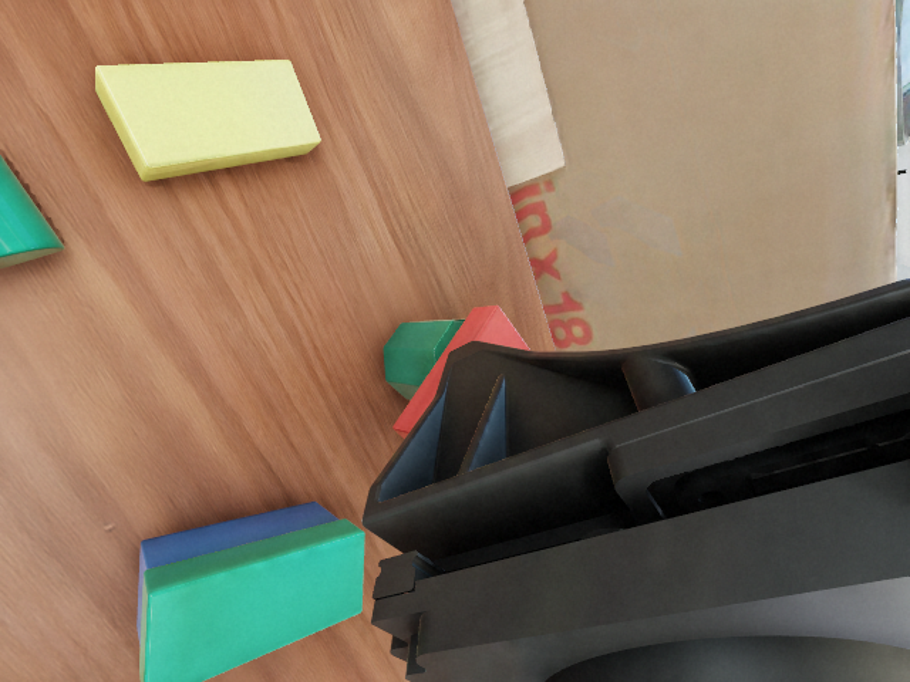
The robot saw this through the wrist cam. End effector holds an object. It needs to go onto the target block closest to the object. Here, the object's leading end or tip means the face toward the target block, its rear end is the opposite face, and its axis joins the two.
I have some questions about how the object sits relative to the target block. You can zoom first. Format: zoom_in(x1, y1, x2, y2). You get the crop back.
zoom_in(350, 280, 570, 500)
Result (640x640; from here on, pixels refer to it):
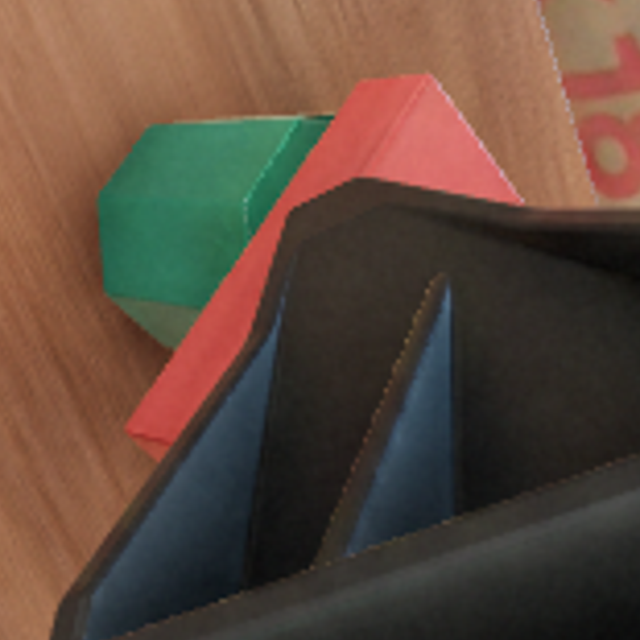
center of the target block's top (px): (348, 242)
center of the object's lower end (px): (308, 305)
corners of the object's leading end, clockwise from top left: (357, 77), (457, 208), (255, 550), (118, 429)
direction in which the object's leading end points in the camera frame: [-0.66, 0.00, 0.75]
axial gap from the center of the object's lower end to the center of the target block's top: 4.5 mm
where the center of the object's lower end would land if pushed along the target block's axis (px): (287, 302)
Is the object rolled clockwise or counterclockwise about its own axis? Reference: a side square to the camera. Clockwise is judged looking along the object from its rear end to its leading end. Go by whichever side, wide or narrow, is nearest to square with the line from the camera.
clockwise
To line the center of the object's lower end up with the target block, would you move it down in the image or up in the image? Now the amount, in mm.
up, 9.6 mm
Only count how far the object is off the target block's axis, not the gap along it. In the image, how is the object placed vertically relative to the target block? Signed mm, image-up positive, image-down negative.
-9.6 mm
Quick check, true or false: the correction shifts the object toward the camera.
False
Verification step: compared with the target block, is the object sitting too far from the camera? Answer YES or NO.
NO
